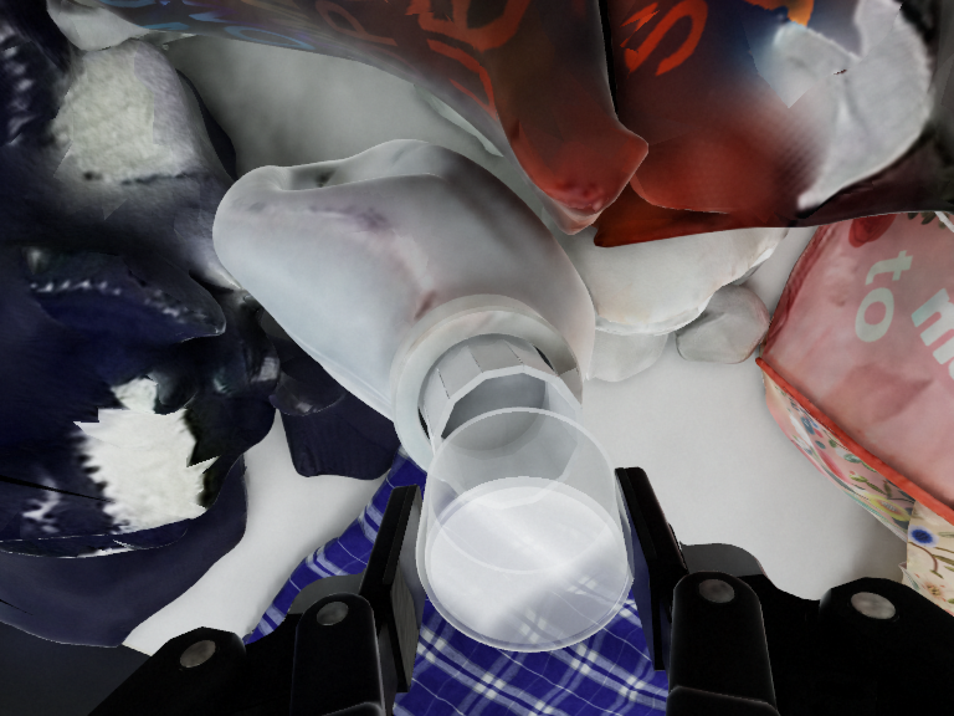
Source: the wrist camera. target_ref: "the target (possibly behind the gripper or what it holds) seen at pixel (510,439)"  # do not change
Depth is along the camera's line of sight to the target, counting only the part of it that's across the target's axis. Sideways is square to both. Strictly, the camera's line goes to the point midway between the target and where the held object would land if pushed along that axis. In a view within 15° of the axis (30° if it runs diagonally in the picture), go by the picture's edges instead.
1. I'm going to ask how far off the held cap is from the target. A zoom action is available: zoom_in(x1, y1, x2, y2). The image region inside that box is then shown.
zoom_in(360, 300, 760, 700)
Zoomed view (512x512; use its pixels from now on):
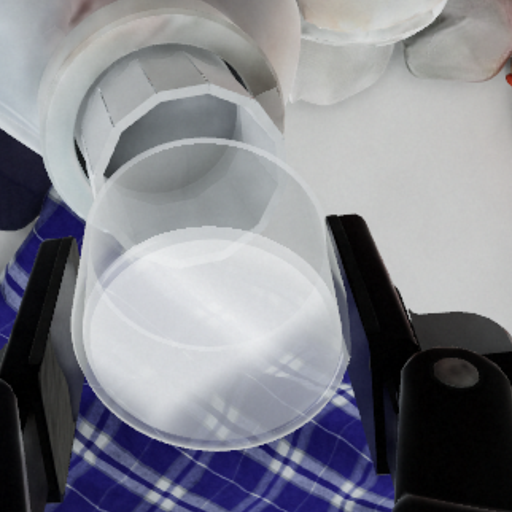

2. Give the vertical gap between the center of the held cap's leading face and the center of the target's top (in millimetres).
11.8

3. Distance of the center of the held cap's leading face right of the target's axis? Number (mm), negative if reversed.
-4.0

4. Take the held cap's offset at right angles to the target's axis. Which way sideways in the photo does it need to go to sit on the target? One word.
right

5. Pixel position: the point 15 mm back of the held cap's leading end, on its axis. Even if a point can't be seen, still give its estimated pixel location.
x=207, y=299

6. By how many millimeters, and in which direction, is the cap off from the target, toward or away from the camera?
7.9 mm away from the camera

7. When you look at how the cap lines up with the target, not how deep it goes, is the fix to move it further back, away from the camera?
No

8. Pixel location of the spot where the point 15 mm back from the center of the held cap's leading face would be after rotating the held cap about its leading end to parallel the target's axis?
x=229, y=295

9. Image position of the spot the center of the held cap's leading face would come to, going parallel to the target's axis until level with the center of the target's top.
x=191, y=219

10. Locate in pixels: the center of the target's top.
x=192, y=179

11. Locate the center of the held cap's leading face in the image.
x=206, y=249

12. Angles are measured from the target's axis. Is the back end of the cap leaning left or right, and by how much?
Left, 13.1°

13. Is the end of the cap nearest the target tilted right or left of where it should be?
right

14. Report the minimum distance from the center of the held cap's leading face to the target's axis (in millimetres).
8.9
